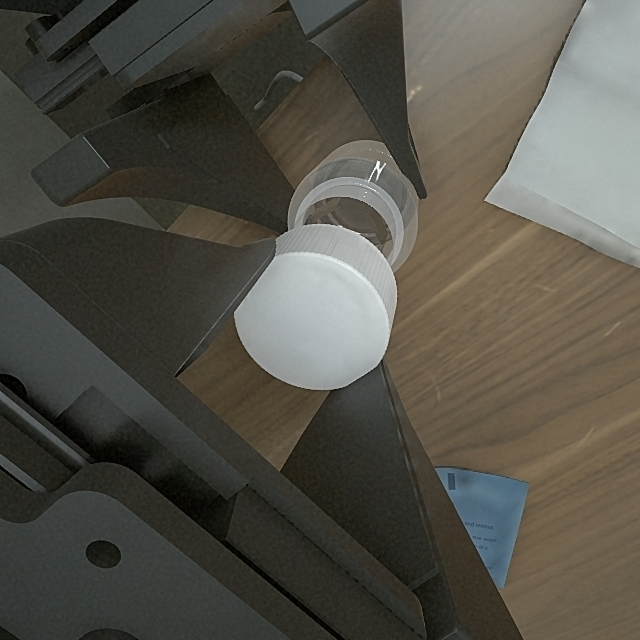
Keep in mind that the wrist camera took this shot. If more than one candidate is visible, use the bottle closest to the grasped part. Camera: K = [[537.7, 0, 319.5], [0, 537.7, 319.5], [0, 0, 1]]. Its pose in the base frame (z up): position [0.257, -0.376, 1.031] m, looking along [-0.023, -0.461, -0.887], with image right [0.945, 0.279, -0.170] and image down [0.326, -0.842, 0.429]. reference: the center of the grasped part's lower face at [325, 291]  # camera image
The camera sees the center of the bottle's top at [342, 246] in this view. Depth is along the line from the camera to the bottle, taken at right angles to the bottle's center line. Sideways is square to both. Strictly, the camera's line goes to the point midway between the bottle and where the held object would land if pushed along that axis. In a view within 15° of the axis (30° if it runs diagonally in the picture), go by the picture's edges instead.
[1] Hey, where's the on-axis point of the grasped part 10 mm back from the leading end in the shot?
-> [316, 310]
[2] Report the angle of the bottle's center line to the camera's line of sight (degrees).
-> 19
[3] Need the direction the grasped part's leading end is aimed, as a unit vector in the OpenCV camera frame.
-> [0.21, -0.50, 0.84]
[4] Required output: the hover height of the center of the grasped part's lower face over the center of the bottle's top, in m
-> 0.0321
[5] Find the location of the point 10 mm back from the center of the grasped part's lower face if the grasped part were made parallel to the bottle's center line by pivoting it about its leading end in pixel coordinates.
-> [318, 307]
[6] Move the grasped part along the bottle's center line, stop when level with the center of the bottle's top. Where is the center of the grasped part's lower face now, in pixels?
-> [341, 252]
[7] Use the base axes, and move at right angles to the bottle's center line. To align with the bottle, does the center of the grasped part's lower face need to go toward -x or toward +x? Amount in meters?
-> 0.0004 m -x
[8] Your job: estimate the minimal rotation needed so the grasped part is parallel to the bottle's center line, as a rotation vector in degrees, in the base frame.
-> [-5, 1, 0]
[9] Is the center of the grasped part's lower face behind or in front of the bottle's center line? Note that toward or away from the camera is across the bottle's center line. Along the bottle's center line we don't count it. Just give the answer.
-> Behind
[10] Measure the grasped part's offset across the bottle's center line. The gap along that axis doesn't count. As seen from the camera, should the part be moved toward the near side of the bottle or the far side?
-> near
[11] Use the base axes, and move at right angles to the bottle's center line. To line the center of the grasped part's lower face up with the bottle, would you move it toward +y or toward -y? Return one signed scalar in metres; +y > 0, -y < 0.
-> 0.0019
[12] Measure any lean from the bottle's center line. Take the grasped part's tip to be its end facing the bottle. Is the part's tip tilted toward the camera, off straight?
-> Yes.
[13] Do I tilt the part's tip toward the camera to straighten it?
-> No.
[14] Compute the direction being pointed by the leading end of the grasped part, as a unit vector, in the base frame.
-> [0.02, 0.09, -1.00]
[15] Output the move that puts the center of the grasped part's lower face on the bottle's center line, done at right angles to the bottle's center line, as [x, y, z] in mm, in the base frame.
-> [-0.4, 1.9, 0.0]
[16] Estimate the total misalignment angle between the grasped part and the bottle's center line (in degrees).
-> 5
